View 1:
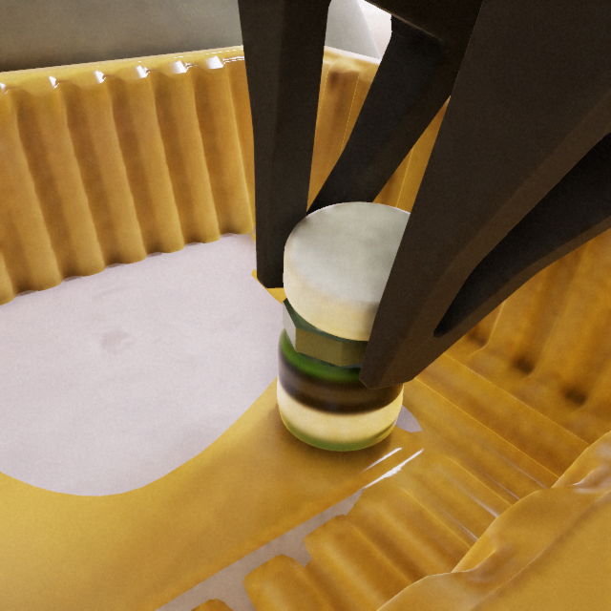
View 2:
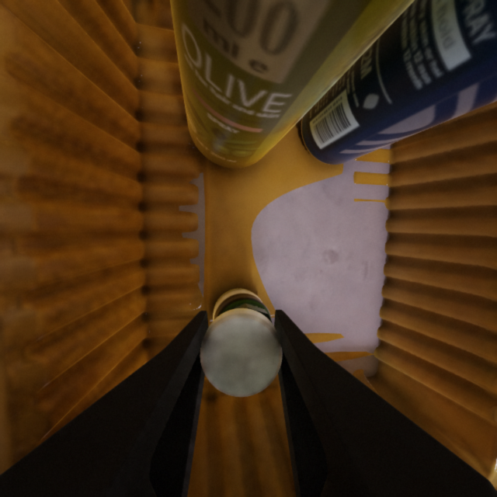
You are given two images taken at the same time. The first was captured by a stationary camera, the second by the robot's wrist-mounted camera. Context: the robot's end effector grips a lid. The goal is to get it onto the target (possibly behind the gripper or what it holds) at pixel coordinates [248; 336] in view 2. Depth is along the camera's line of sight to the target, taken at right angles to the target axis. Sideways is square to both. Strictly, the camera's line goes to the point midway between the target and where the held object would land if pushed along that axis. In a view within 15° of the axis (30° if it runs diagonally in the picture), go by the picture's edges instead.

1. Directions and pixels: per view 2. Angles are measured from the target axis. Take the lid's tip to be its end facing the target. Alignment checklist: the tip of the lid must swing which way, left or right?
left
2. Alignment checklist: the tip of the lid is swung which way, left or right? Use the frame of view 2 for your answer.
right
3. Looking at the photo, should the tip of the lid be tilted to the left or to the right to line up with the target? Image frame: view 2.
To the left.
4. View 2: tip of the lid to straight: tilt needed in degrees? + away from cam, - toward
-10°
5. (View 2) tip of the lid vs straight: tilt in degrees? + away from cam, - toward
+10°
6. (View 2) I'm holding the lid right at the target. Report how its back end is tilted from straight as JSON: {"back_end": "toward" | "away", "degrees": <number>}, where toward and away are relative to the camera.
{"back_end": "toward", "degrees": 10}
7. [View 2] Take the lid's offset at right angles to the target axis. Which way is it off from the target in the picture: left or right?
Left
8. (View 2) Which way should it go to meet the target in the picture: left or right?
Right
